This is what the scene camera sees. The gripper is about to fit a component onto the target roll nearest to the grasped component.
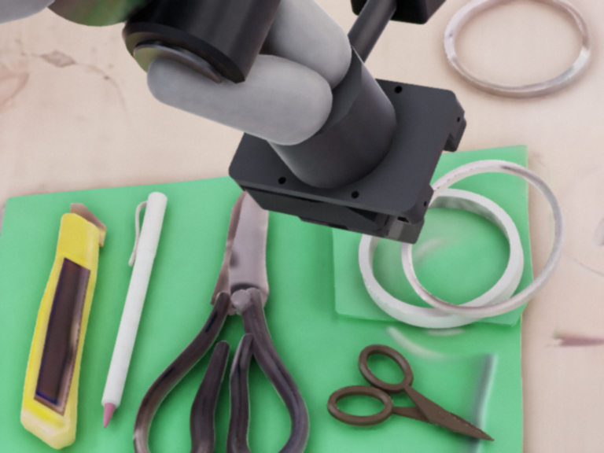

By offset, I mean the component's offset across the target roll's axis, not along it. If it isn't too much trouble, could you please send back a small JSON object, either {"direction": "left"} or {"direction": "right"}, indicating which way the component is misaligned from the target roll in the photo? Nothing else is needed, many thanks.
{"direction": "right"}

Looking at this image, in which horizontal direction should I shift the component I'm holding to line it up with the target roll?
To the left.

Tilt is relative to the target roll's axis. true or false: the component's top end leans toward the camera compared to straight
true

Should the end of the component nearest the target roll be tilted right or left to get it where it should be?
left

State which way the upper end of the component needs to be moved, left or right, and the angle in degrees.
Right, 18 degrees

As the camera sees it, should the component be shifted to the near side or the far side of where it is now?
the far side

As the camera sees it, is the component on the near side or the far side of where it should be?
the near side
